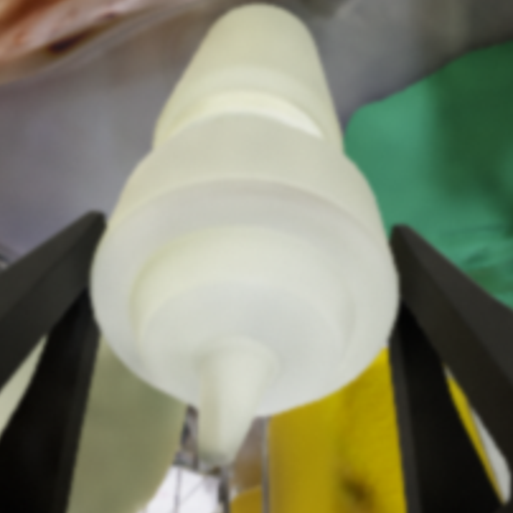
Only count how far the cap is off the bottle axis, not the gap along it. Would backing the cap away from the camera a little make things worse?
No
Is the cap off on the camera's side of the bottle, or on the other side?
the camera's side
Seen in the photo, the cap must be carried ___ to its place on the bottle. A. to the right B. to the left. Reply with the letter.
B
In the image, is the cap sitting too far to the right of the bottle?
Yes
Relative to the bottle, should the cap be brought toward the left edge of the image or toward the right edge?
It should be brought toward the left edge.
